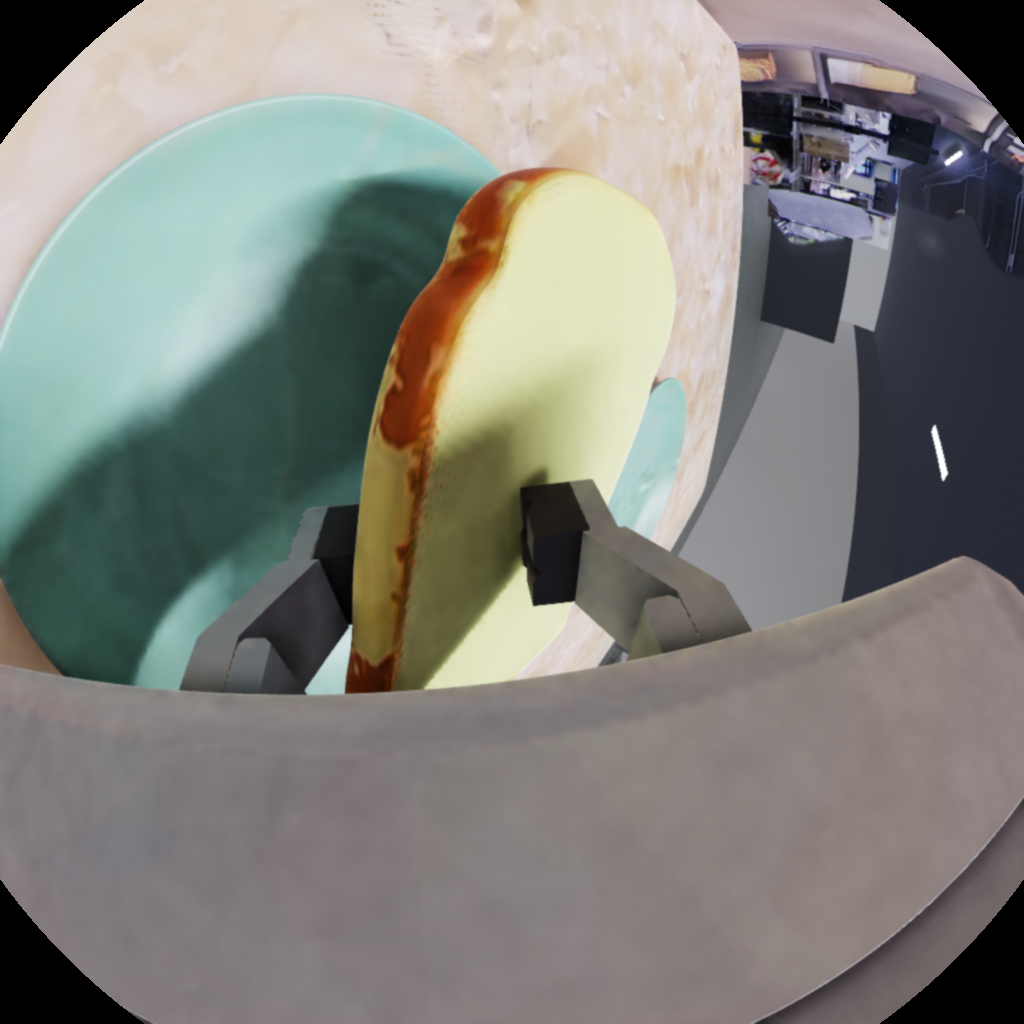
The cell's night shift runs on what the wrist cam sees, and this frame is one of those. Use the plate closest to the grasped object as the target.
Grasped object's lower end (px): (523, 478)
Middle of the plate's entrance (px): (372, 472)
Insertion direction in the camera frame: [-0.79, -0.37, 0.50]
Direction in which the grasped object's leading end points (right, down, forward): [-0.82, -0.36, 0.44]
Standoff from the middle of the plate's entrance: 26.5 mm
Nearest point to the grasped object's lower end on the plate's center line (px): (447, 511)
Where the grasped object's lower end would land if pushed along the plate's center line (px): (448, 448)
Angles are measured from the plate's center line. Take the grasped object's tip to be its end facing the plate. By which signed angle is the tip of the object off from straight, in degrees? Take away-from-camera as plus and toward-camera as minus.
-4°
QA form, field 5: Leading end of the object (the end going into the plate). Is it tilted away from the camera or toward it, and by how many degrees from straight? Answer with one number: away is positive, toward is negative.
-4°
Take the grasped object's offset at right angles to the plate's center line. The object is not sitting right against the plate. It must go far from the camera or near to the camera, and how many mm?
Near to the camera, by 22.9 mm.
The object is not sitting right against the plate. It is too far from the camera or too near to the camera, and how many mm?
Too far from the camera, by 22.9 mm.
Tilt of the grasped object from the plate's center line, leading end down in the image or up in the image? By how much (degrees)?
Down, 1°
